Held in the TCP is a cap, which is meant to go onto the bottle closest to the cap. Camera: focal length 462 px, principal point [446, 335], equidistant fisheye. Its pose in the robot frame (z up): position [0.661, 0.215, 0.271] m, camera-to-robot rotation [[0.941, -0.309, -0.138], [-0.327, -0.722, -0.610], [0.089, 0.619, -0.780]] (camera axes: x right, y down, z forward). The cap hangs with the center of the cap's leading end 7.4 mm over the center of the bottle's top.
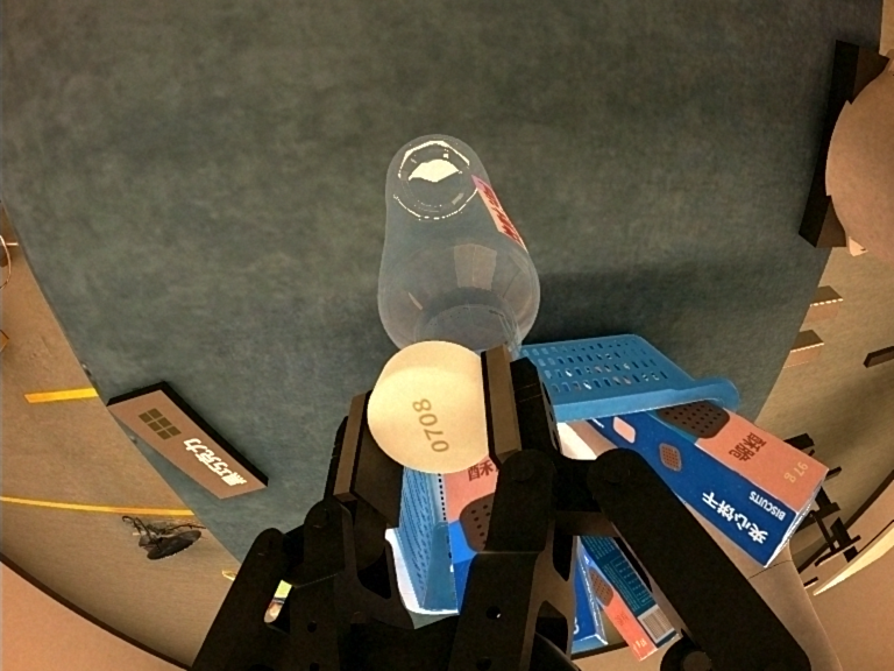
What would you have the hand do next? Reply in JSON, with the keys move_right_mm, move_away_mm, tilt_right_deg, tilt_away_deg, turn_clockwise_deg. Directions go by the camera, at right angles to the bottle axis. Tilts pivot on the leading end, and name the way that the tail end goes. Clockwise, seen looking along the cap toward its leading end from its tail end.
{"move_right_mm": 11.1, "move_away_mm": -2.6, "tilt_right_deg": 10, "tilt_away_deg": 14, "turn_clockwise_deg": 0}

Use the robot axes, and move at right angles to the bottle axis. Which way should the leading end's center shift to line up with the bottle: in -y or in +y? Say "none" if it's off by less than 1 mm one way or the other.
none

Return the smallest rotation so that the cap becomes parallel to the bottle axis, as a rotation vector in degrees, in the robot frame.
[16, 7, 0]

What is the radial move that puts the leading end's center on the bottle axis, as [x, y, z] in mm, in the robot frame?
[11.4, 0.2, 0.0]

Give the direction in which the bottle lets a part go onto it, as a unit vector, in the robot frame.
[0.00, 0.00, -1.00]
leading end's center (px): [439, 393]
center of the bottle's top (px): [472, 364]
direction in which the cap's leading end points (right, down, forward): [0.12, -0.43, 0.89]
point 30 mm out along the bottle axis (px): [487, 442]
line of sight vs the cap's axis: 34 deg
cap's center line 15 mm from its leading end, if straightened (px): [443, 432]
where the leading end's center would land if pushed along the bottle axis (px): [437, 376]
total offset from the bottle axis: 11.4 mm
